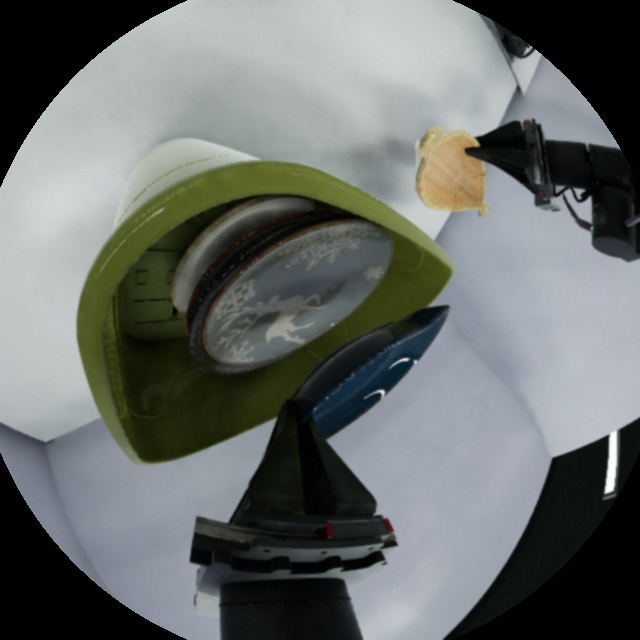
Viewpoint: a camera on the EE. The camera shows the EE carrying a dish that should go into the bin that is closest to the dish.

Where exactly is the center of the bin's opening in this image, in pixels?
(332, 360)
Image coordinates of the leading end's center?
(340, 373)
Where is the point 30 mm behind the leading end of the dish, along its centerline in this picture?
(362, 399)
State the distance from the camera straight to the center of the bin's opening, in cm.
23.3 cm
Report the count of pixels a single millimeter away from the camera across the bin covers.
0.2
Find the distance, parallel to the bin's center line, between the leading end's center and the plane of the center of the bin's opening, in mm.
18 mm
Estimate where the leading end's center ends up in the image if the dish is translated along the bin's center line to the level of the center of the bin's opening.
(328, 357)
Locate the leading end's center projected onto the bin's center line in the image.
(343, 375)
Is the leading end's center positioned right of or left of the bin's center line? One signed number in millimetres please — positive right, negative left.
-2
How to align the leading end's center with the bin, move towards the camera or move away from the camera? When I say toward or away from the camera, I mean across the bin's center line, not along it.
away
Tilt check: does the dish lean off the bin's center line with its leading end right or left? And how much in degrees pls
left, 4°
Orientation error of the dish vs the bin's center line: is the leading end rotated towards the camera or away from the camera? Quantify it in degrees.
away, 8°
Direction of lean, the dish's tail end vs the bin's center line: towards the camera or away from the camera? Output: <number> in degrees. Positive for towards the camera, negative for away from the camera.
8
